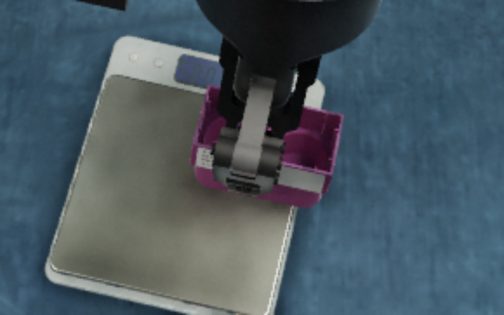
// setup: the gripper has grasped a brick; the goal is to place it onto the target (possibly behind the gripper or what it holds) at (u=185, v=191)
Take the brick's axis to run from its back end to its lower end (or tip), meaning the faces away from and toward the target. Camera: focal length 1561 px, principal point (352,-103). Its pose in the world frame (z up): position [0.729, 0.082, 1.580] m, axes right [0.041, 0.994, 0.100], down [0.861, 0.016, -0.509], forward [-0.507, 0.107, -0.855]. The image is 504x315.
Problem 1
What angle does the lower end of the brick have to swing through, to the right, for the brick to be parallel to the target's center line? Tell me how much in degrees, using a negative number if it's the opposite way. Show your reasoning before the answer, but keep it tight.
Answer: Lower end at (260,171)
30 mm back along its center line: (267,138)
If it were straight, that would be at (263,146)
The difference has a component of 3.2 px to the right
At about 2.27 px/mm, that's 3.2 / 2.27 = 1.4 mm
Its back end leans asin(1.4 / 30) = 3° that way, so its lower end points to the left
Final answer: 3
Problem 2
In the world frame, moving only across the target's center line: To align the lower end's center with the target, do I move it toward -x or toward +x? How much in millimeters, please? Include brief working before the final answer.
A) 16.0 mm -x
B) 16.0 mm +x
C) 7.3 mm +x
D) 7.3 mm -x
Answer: Move to the right ≈ -33.3 mm, along [0.08, 1.00, 0.00]
Move further from the camera ≈ -10.0 mm, along [-1.00, 0.08, 0.00]
x: -33.3 × 0.08 + -10.0 × -1.0 = 7.3 mm
Final answer: C
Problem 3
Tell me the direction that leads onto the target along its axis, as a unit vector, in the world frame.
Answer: [0.00, 0.00, -1.00]
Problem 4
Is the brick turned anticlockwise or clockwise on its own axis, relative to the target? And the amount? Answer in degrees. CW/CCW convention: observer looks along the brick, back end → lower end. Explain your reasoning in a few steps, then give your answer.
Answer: Across its lower end, its midline runs from (197,156) to (323,185)
Matched to the target, that would run from (197,155) to (323,186)
So it's rolled about 1° anticlockwise
Final answer: Anticlockwise, 1°
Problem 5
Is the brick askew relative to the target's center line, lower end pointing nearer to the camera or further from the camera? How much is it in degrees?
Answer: Nearer, 8°
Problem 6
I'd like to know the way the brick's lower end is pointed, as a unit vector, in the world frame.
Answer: [0.14, -0.06, -0.99]
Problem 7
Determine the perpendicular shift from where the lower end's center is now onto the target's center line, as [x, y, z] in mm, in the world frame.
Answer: [7.5, -34.0, 0.0]
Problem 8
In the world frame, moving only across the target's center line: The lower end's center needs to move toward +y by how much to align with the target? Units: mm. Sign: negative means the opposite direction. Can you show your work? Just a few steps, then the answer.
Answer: Move to the right ≈ -33.3 mm, along [0.08, 1.00, 0.00]
Move further from the camera ≈ -10.0 mm, along [-1.00, 0.08, 0.00]
y: -33.3 × 1.0 + -10.0 × 0.08 = -34.1 mm
Final answer: -34.1
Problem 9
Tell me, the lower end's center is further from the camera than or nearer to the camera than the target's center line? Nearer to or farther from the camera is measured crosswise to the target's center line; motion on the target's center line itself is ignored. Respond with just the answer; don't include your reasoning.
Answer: Further
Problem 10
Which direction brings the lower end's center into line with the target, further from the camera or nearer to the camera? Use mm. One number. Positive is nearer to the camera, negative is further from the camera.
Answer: 10.0
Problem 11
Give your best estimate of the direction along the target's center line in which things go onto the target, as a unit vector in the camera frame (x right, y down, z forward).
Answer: [-0.10, 0.51, 0.86]
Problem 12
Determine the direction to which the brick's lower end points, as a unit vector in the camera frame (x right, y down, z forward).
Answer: [-0.15, 0.62, 0.77]
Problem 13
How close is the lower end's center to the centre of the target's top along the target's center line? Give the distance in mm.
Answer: 5.6 mm
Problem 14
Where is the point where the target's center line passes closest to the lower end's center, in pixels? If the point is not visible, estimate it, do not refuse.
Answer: (185,187)
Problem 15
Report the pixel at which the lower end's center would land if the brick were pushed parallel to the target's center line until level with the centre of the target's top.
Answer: (259,175)
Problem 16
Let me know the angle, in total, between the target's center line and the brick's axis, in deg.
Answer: 9°
